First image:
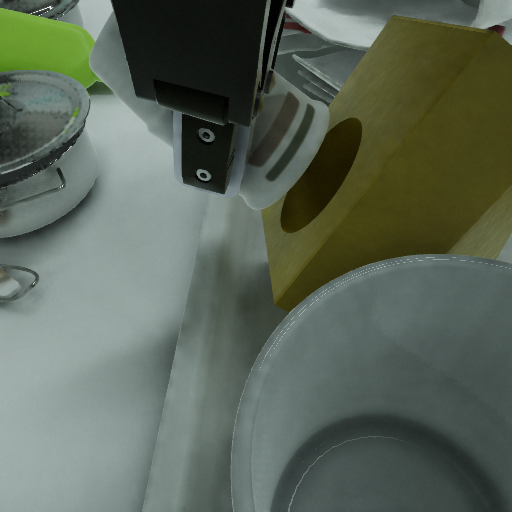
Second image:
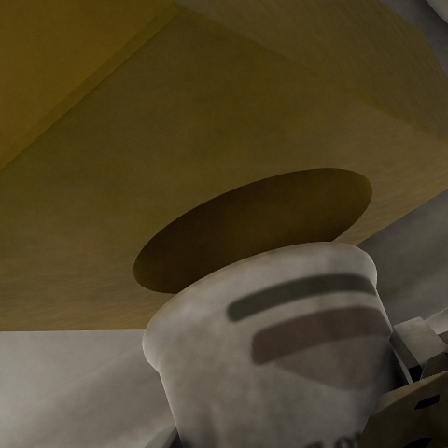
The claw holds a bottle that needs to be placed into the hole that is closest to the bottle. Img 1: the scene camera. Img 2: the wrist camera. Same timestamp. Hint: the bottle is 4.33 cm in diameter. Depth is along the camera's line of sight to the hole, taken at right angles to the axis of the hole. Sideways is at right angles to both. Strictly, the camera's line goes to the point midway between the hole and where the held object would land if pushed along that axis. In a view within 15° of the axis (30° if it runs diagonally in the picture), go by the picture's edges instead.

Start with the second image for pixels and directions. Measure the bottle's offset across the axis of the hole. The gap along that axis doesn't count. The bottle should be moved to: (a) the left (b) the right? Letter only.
b
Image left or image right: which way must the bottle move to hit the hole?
Image right
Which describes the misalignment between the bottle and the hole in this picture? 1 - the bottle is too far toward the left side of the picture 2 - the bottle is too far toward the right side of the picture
1
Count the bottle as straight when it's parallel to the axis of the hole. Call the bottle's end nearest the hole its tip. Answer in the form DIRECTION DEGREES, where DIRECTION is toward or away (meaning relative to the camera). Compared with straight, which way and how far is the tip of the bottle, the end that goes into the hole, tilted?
away 5
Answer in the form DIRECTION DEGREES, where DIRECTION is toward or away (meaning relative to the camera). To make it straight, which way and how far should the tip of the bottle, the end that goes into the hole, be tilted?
toward 5
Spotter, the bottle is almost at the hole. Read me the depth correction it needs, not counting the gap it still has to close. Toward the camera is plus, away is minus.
+4 mm
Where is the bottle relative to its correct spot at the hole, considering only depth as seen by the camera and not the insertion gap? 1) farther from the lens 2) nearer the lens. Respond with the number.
1
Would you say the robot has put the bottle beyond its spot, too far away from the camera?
Yes
